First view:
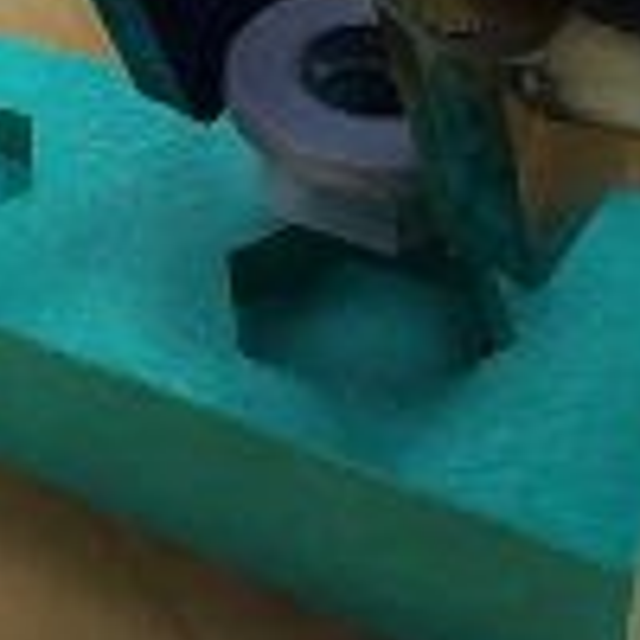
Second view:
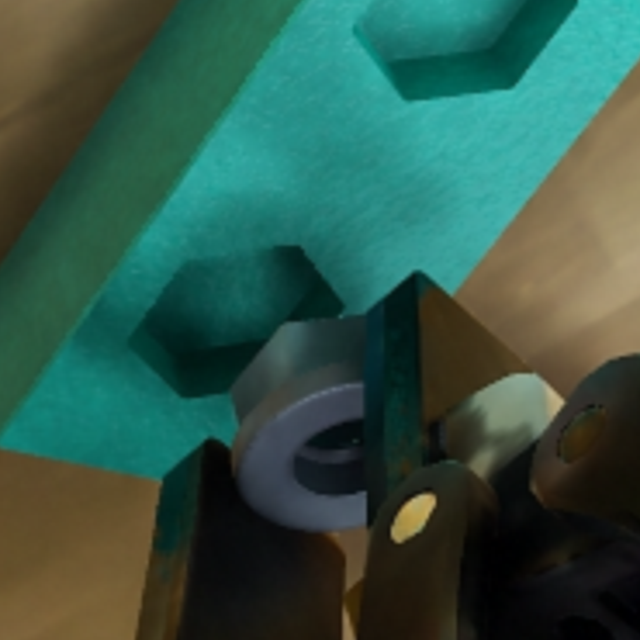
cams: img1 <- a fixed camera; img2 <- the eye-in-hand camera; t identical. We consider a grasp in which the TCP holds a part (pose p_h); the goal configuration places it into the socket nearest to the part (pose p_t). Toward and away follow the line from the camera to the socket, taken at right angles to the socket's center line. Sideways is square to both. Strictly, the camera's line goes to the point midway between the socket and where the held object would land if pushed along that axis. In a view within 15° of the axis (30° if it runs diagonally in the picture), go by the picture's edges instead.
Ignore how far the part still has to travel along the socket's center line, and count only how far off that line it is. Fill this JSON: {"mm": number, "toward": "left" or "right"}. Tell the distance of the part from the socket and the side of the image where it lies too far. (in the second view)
{"mm": 7.0, "toward": "right"}
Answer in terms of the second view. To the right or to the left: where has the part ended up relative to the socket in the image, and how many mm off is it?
To the right, 7.0 mm
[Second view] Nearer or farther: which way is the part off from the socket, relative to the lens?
Farther
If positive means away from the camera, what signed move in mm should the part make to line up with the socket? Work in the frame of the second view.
-4.0 mm
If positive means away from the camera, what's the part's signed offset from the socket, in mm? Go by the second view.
+4.0 mm
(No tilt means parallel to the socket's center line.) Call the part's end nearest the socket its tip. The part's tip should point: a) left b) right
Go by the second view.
a
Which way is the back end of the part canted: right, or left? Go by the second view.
It's canted left.
